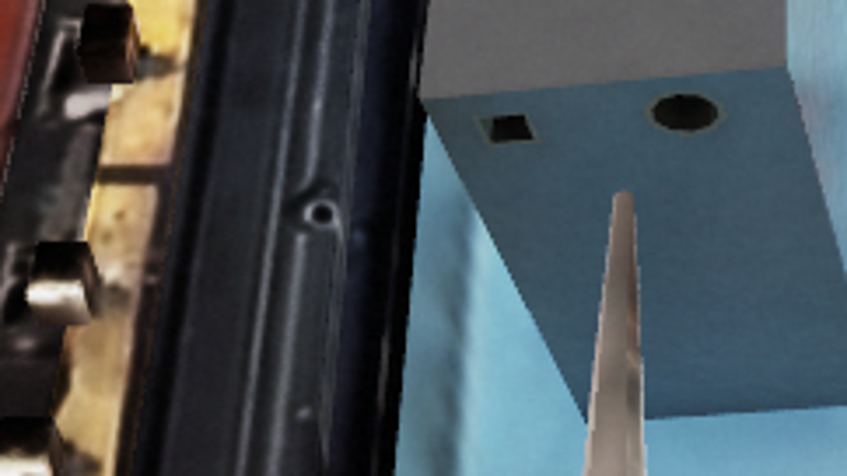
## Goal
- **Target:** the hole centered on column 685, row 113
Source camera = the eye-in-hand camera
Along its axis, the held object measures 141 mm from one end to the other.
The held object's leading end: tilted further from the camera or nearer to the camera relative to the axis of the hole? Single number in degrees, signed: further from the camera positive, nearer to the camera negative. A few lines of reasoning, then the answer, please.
Leading end at (624, 197)
20 mm back along its center line: (618, 357)
If it were straight, that would be at (615, 382)
The difference has a component of 20.8 px nearer to the camera
At about 4.99 px/mm, that's 20.8 / 4.99 = 4.2 mm
Its back end leans asin(4.2 / 20) = 12° that way, so its leading end points further from the camera
Answer: +12
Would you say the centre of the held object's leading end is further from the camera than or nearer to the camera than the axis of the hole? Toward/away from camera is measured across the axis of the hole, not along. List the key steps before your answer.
Leading end at (624, 197), hole at (685, 113)
Gap along the axis ≈ 12.5 mm
Pushed straight in, it lands at (629, 91)
Its miss has a component of 19.5 px nearer to the camera
Scale that way ≈ 5.39 px/mm
Offset = 19.5 / 5.39 = 3.6 mm
Answer: nearer
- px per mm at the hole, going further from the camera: 5.3
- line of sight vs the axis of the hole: 57°
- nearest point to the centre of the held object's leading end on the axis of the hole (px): (681, 218)
